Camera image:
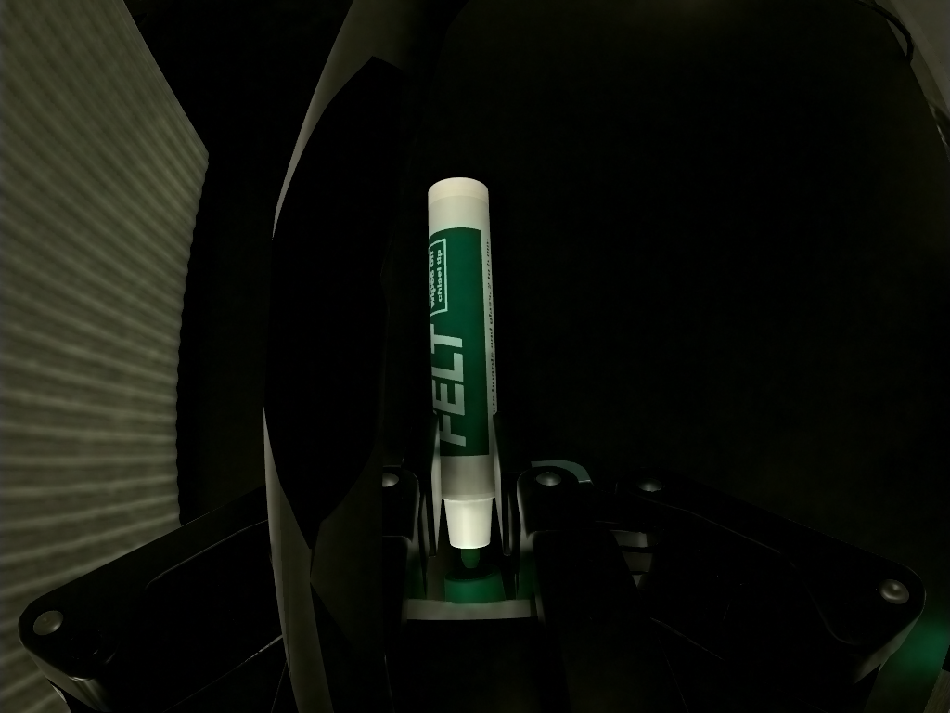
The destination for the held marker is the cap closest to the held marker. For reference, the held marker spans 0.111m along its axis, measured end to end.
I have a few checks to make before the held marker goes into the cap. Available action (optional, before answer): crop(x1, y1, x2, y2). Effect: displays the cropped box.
crop(390, 430, 580, 620)
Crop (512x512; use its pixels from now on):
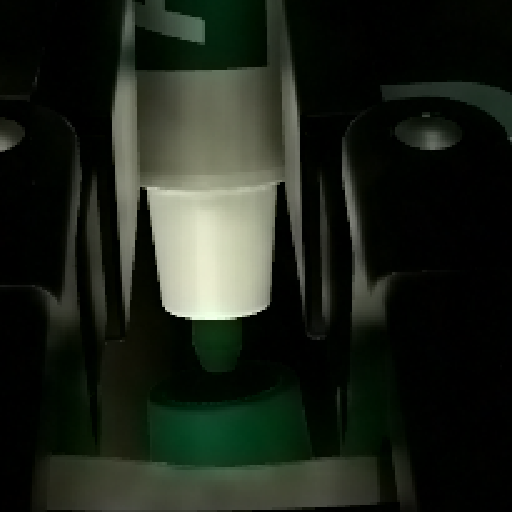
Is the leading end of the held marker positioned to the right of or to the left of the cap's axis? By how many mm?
0.2 mm left
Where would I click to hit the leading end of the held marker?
[219, 369]
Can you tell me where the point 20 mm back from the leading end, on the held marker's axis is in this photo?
[211, 185]
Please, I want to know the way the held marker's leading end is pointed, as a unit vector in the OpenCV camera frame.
[0.04, 0.99, -0.15]
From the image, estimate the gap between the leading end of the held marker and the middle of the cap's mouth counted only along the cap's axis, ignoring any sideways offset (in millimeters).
2.1
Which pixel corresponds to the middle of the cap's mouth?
[223, 382]
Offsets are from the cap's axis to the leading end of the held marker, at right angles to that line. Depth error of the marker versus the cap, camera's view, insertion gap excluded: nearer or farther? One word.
nearer
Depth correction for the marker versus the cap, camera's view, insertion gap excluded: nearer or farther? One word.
farther
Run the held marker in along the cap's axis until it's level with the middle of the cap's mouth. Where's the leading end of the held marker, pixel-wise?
[221, 388]
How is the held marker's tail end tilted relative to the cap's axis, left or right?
right
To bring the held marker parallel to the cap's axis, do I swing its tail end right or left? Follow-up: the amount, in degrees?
5° left
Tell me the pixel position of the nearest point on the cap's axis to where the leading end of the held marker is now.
[220, 363]
